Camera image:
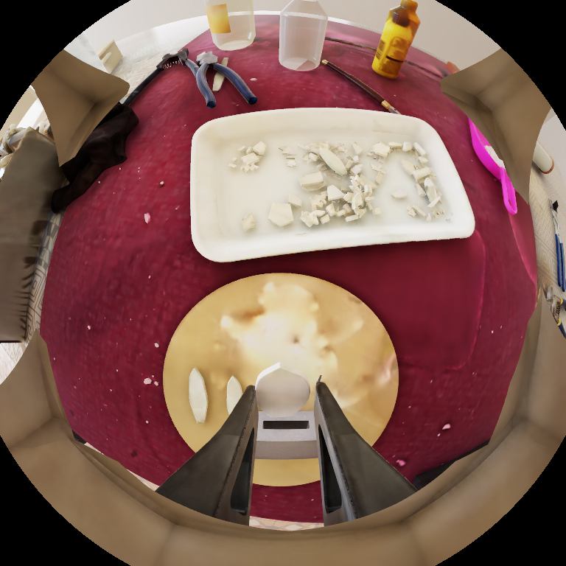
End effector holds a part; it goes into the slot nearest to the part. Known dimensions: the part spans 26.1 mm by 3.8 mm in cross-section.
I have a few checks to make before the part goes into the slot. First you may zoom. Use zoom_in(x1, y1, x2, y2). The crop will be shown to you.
zoom_in(200, 330, 340, 470)
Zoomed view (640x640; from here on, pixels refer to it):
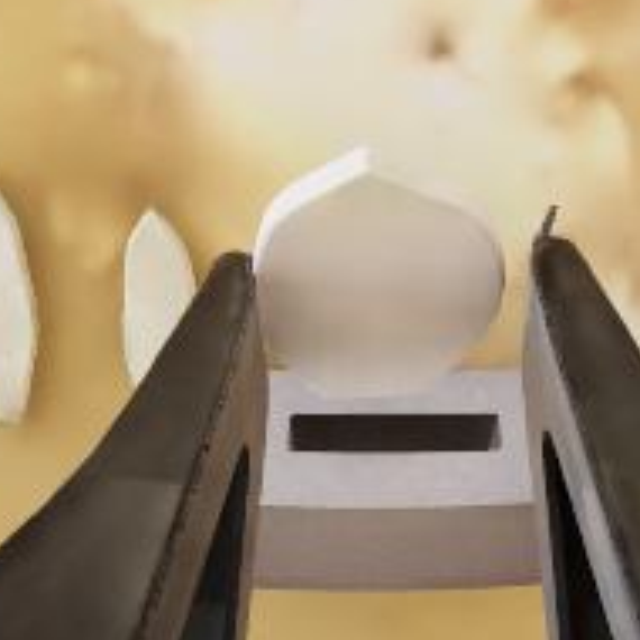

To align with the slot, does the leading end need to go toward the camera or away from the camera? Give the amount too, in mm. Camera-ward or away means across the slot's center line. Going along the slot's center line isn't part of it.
5 mm away

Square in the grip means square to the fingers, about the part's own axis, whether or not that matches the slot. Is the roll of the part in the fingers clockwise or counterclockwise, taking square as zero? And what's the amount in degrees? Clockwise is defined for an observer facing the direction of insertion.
3 deg counterclockwise

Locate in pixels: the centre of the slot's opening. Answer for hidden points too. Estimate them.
(394, 433)

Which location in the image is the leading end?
(369, 388)

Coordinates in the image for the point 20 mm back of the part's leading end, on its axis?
(373, 294)

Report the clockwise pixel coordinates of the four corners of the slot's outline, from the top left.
(288, 412), (498, 410), (502, 450), (287, 451)

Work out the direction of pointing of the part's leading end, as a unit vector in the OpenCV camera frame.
[-0.03, 0.90, 0.43]

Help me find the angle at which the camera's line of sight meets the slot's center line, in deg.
28

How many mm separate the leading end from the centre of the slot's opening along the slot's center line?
21 mm

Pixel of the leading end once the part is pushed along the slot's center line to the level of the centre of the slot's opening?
(365, 463)

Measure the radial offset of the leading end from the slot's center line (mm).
6
